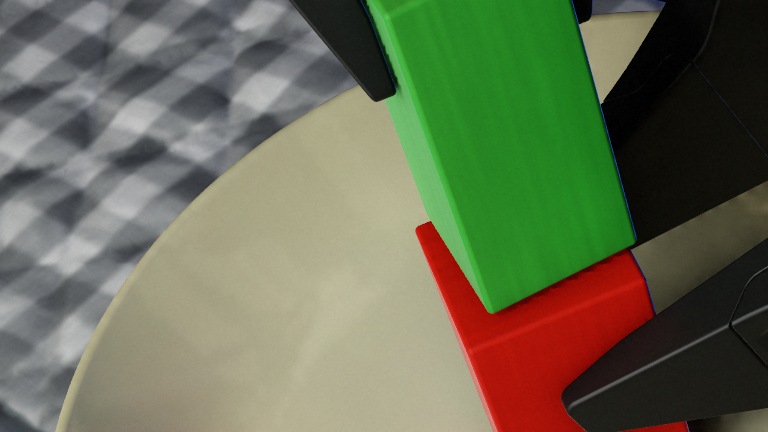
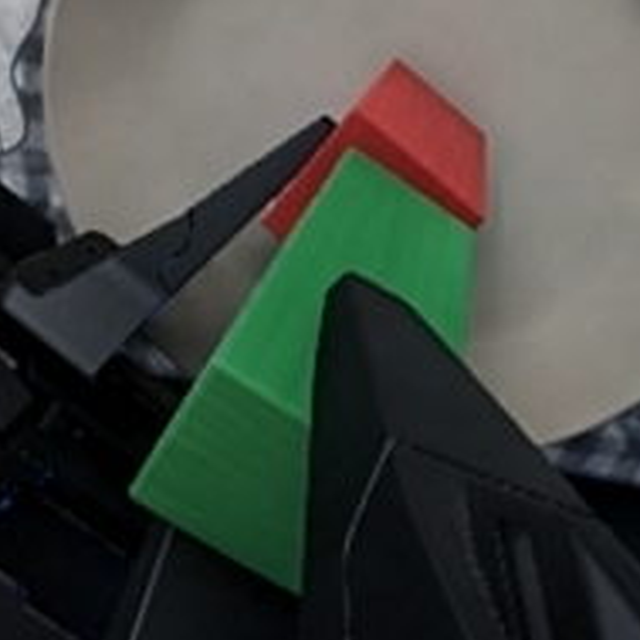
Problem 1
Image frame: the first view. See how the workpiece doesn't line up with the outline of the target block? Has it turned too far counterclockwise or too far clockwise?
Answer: counterclockwise
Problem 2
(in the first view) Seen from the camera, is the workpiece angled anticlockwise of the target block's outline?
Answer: Yes
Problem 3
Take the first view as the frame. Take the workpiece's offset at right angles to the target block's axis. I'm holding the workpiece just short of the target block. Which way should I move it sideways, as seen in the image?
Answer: Left.
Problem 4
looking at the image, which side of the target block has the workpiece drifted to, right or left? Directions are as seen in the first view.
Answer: right
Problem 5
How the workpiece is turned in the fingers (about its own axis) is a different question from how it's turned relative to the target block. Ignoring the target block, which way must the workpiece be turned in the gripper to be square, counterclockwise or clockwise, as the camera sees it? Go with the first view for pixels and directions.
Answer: It must be turned clockwise in the gripper.
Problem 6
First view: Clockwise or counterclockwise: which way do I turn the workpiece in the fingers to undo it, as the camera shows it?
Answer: clockwise
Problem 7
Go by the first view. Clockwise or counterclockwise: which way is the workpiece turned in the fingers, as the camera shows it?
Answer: counterclockwise
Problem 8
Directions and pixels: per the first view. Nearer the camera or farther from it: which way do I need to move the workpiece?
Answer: Nearer the camera.
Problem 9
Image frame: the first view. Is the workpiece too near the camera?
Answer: No
